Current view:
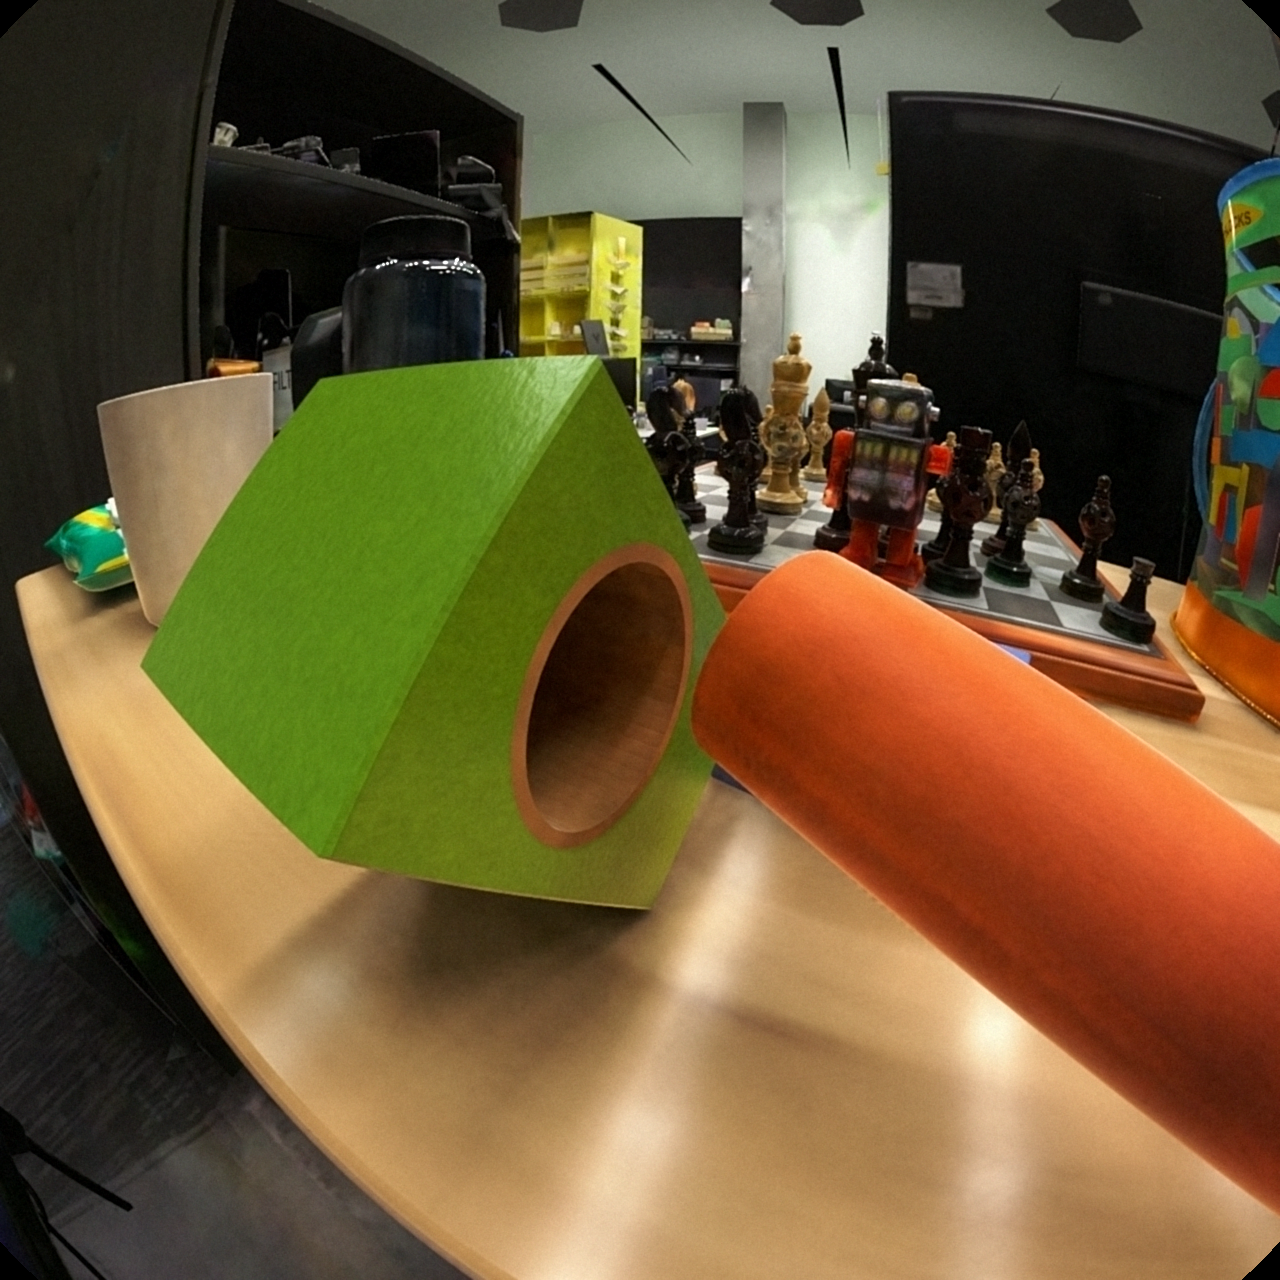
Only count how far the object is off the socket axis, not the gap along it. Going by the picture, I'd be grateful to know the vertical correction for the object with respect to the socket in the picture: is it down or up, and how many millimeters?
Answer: Down, 13.1 mm

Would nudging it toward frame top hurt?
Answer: Yes

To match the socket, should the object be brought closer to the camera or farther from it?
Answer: Closer

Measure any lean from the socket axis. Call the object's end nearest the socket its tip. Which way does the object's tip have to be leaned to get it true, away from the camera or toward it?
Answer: Toward

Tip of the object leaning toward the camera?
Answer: No

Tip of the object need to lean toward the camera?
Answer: Yes

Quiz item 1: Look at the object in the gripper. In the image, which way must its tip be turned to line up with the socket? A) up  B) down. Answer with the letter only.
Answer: B

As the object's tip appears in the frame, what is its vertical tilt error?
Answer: Tip tilted up
